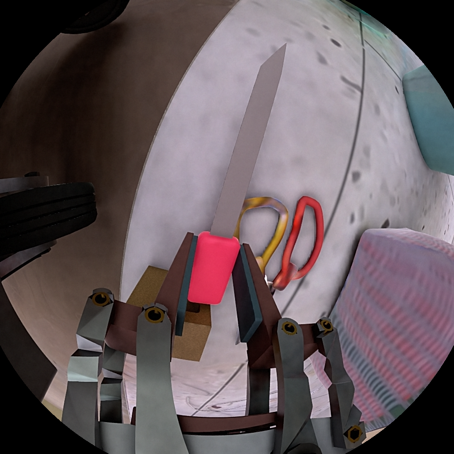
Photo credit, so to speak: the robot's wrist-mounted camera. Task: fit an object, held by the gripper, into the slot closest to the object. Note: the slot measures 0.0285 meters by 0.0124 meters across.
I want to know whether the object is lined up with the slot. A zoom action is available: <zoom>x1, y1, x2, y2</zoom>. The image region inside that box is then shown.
<zoom>110, 190, 270, 350</zoom>
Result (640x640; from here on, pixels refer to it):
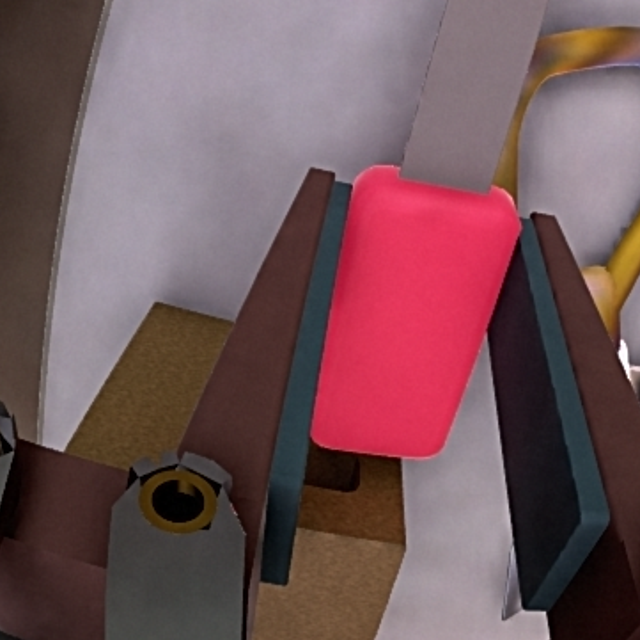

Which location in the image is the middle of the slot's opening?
(289, 460)

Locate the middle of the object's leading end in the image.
(372, 438)

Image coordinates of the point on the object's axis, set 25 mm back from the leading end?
(398, 346)

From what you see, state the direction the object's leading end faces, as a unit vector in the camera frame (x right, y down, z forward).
[-0.26, 0.89, 0.38]

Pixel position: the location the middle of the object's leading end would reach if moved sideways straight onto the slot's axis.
(295, 432)

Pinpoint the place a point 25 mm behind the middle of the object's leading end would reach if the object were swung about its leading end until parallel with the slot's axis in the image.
(401, 333)

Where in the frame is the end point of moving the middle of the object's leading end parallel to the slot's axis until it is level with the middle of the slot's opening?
(365, 466)

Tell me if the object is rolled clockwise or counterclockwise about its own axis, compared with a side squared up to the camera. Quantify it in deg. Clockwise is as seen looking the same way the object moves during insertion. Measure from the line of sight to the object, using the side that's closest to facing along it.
12 deg counterclockwise

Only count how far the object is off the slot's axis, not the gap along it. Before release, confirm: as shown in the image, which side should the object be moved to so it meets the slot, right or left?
Left

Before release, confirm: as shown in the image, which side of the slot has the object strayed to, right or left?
Right

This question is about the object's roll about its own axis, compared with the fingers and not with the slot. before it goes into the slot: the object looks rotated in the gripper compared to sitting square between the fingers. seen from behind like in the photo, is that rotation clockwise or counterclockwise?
counterclockwise

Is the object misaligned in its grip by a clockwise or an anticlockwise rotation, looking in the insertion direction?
Anticlockwise

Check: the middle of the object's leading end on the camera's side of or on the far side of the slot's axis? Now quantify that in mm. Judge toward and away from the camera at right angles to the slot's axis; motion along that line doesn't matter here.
4.2 mm to the far side

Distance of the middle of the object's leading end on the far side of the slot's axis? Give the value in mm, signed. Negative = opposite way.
4.2

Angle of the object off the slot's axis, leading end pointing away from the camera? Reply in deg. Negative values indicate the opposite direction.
10

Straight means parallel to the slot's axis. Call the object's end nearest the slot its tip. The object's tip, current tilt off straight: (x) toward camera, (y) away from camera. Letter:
y

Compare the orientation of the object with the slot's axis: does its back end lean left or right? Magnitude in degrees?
0 deg

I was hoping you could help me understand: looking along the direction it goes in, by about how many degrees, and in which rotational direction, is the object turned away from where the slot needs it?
3° counterclockwise

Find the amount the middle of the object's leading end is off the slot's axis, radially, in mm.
15.5
